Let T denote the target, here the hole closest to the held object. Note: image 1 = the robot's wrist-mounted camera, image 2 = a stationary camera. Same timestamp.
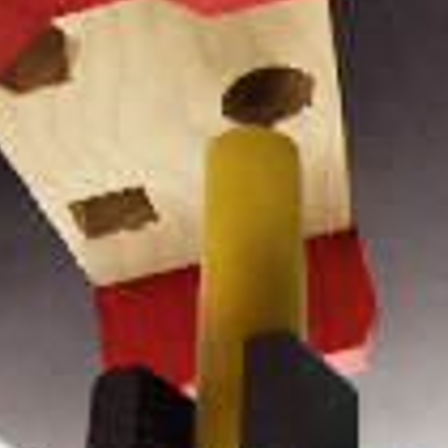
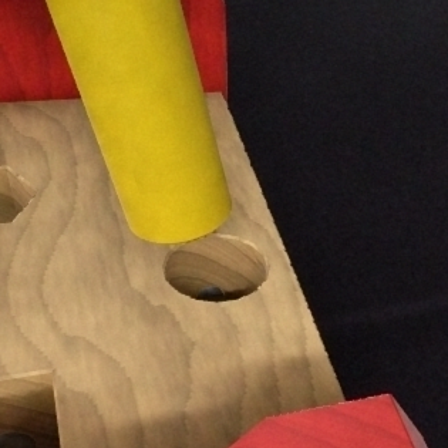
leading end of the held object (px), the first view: (252, 151)
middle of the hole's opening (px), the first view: (268, 97)
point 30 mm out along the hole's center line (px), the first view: (308, 253)
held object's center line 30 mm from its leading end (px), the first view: (252, 317)
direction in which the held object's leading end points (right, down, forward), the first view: [0.05, -0.86, 0.52]
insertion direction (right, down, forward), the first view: [-0.14, -0.87, 0.48]
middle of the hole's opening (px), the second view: (216, 266)
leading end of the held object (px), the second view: (182, 216)
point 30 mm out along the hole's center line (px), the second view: (210, 103)
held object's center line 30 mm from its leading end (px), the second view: (123, 28)
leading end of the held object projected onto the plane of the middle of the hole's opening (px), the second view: (185, 267)
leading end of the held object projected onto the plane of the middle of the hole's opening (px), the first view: (240, 101)
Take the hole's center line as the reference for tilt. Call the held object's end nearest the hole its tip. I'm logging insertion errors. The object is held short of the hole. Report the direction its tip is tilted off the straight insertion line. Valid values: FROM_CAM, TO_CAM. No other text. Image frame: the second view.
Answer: TO_CAM
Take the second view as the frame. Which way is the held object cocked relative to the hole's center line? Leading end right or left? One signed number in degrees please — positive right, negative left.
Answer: 11
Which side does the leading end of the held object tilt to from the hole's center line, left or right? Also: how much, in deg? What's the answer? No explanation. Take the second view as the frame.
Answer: right, 11°
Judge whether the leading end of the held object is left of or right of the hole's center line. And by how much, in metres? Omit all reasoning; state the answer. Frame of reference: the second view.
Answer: left, 0.0048 m
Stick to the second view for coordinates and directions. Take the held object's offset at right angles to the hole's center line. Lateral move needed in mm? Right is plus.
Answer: 4.8 mm
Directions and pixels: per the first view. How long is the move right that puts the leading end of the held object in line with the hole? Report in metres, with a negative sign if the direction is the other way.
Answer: 0.0048
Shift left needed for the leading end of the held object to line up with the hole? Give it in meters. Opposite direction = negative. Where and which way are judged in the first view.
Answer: -0.0048
